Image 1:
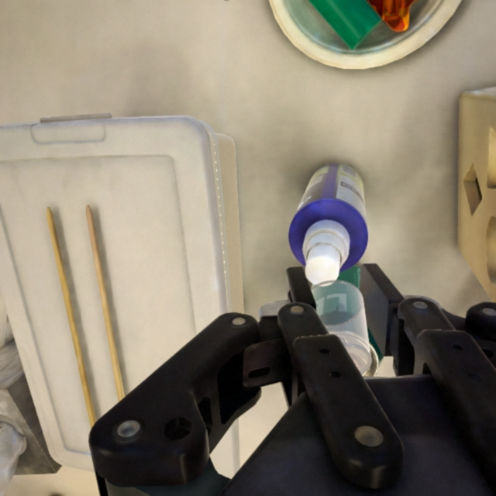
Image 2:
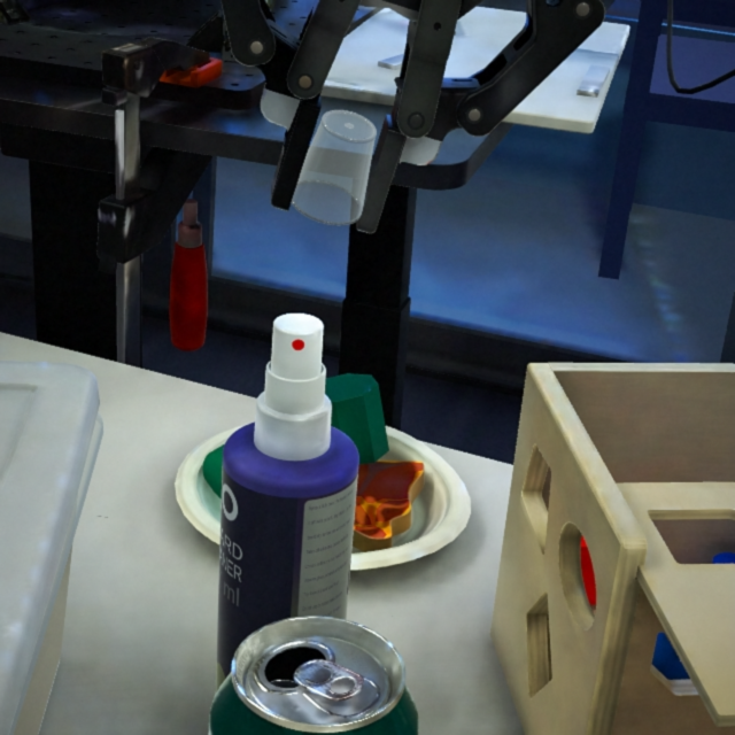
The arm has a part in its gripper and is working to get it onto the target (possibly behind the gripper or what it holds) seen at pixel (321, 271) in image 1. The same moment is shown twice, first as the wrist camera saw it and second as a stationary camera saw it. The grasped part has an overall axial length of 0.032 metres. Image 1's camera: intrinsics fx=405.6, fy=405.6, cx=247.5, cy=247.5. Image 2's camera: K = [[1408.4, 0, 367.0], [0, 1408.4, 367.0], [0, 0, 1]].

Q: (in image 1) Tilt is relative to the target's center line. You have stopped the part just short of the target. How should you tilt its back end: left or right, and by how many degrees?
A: Left, 12.3°

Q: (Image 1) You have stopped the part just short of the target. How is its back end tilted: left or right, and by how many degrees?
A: Right, 12.3°

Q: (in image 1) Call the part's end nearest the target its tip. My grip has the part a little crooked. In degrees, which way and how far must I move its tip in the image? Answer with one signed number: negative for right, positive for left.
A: -12.3°

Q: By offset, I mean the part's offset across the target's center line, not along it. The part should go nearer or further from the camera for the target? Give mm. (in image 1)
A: Further, 6.0 mm.

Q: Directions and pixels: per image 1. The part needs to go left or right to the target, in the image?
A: Left

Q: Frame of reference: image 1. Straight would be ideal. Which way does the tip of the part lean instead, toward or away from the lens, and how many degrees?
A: Toward the lens, 11.7°

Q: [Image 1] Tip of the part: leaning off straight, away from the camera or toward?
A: Toward
